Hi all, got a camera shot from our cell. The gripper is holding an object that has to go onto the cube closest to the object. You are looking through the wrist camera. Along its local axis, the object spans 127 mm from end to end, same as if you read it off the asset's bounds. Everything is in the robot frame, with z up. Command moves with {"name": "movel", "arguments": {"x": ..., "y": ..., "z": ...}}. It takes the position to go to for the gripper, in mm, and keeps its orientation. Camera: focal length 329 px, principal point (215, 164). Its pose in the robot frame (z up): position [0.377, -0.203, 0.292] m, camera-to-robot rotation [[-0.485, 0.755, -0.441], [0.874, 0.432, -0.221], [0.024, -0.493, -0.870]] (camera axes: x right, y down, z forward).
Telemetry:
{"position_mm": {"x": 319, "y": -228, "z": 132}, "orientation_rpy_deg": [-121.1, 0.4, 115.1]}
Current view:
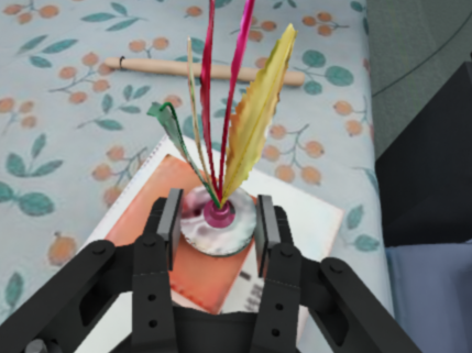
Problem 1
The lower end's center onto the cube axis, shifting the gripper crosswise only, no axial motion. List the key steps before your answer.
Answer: Now at {"x": 319, "y": -228, "z": 132}
Move by {"x": 7, "y": -16, "z": 0}
x: 319 + 7 = 326
y: -228 - 16 = -244
z: 132 + 0 = 132
So: {"name": "movel", "arguments": {"x": 326, "y": -244, "z": 132}}

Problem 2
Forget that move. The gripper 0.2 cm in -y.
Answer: {"name": "movel", "arguments": {"x": 319, "y": -230, "z": 132}}
